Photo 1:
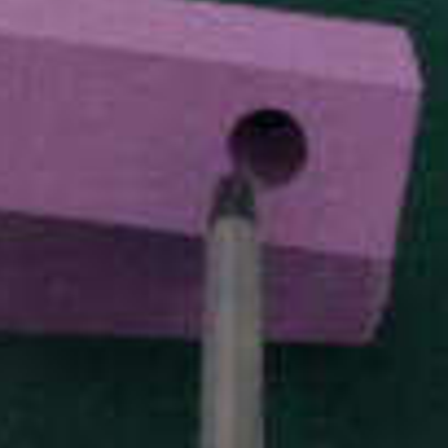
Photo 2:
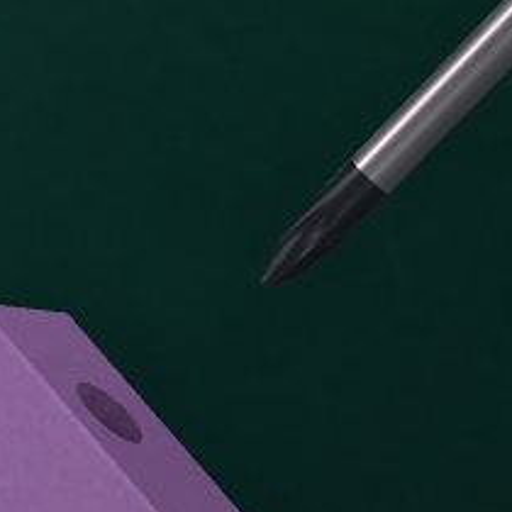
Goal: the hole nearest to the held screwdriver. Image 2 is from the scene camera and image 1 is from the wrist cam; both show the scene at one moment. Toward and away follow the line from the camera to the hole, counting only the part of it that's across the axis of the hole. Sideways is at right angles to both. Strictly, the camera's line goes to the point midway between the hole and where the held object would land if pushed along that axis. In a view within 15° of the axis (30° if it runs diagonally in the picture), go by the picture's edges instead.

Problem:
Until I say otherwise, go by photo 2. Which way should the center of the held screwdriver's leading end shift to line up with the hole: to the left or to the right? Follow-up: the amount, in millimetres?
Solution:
2.7 mm left

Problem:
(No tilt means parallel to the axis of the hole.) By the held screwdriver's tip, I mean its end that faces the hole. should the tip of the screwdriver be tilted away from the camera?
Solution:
yes

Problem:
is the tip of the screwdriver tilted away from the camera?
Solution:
no

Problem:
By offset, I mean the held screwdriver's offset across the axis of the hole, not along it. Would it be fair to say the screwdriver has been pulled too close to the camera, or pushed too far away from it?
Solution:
pulled

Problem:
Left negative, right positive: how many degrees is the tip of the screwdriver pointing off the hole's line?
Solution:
-2°
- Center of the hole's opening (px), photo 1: (267, 149)
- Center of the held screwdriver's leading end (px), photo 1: (233, 178)
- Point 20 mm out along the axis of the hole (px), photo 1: (269, 204)
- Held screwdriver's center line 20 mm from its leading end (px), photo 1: (230, 271)
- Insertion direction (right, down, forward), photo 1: [0.02, -0.51, 0.86]
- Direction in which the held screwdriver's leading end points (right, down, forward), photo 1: [0.03, -0.62, 0.79]
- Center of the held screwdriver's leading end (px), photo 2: (265, 284)
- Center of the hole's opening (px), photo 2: (109, 412)
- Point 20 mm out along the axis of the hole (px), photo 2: (245, 263)
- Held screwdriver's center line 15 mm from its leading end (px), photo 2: (378, 168)
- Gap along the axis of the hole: 20.7 mm
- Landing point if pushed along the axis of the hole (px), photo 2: (122, 439)
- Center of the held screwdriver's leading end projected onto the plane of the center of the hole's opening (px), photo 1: (234, 122)

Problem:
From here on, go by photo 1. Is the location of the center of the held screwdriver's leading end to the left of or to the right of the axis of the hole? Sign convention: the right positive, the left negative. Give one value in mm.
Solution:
-3.5

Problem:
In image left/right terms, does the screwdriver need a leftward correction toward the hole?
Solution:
No

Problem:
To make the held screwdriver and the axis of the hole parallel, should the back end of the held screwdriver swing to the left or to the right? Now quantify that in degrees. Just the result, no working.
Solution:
0°
